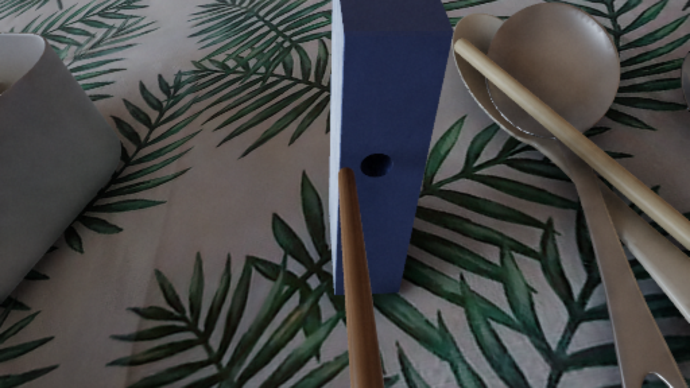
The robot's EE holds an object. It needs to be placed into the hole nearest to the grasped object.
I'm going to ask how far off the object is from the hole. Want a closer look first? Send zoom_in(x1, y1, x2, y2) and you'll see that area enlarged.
zoom_in(260, 120, 430, 290)
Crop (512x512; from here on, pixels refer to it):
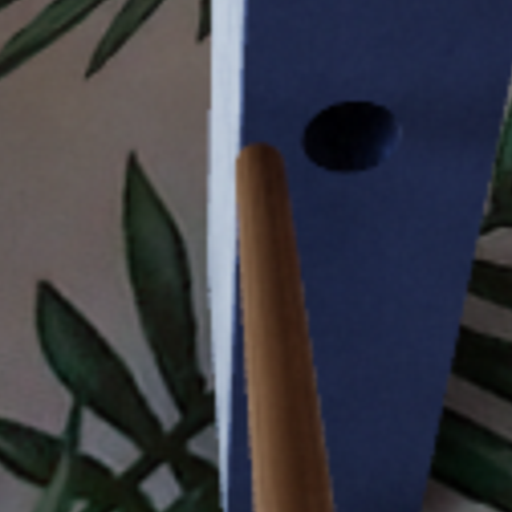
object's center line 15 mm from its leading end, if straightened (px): (274, 316)
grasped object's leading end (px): (258, 154)
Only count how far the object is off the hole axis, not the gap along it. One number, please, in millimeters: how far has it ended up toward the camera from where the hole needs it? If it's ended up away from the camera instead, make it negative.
+2.9 mm
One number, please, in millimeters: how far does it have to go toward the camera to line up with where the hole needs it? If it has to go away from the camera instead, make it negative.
-2.9 mm
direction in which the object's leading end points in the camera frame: [-0.07, -0.74, 0.67]
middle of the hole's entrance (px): (351, 137)
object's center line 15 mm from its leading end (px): (275, 317)
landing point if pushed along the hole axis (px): (255, 122)
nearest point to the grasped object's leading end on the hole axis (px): (356, 169)
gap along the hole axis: 3.4 mm
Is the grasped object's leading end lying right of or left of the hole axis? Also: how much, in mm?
6.9 mm left
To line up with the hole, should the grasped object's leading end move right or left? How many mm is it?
6.9 mm right
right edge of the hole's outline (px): (401, 131)
